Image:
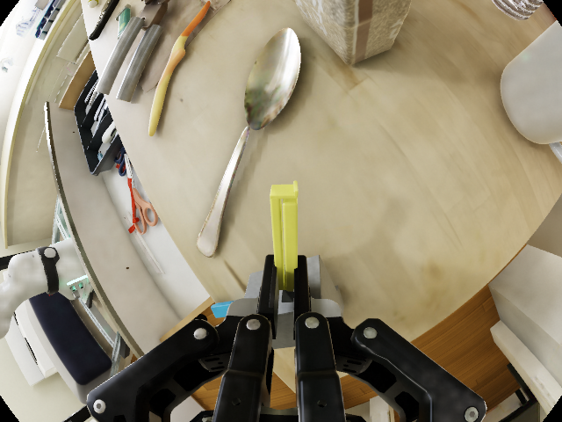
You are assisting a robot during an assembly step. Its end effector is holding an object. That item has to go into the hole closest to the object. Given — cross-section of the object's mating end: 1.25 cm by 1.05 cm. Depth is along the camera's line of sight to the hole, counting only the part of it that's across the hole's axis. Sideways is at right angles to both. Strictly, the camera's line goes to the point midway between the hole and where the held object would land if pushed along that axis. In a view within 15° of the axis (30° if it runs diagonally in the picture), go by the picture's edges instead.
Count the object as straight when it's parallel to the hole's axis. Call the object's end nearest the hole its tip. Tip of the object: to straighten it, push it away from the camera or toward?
Toward
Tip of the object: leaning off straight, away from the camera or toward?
Away
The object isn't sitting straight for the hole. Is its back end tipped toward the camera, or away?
Toward
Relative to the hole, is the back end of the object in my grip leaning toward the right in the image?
Yes
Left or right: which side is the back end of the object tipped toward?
Right
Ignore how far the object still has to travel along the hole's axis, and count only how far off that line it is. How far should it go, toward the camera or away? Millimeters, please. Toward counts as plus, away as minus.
-2.2 mm
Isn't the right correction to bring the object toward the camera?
No
